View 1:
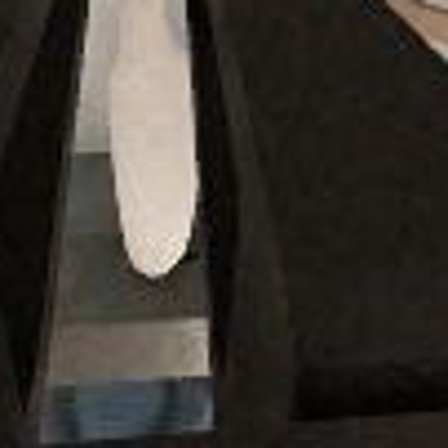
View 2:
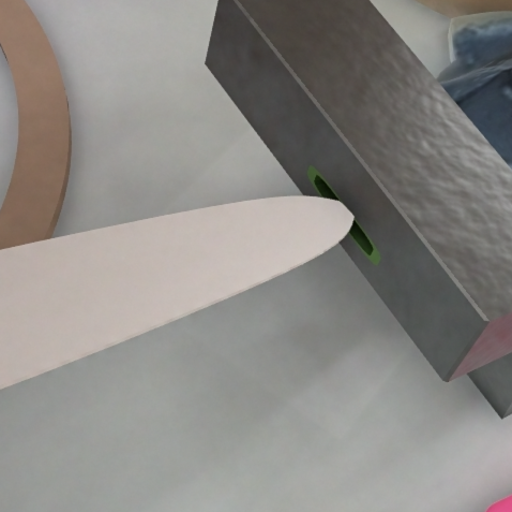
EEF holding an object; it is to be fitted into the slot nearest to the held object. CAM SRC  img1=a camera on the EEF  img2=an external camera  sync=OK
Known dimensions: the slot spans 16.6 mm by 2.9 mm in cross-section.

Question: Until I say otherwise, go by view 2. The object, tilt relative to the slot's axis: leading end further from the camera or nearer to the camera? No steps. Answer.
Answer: Further
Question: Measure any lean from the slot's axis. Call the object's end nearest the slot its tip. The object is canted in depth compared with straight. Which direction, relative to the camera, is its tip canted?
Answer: Away from the camera
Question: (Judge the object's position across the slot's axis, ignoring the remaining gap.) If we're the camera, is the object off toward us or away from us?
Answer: toward us
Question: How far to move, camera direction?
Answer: 4 mm away from the camera.
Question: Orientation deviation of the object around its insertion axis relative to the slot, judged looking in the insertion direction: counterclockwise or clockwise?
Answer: counterclockwise
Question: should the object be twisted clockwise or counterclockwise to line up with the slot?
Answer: clockwise
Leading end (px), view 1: (158,272)
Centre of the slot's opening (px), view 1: (164,257)
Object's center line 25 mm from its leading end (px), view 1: (157,211)
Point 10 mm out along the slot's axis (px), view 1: (167,234)
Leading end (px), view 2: (345,210)
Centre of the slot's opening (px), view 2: (343,214)
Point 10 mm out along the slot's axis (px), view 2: (290,228)
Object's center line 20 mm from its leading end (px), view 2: (234,244)
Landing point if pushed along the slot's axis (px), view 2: (355,208)
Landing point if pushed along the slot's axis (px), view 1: (157,276)
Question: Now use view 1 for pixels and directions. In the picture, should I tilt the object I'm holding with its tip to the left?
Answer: Yes
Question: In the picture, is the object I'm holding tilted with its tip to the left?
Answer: No
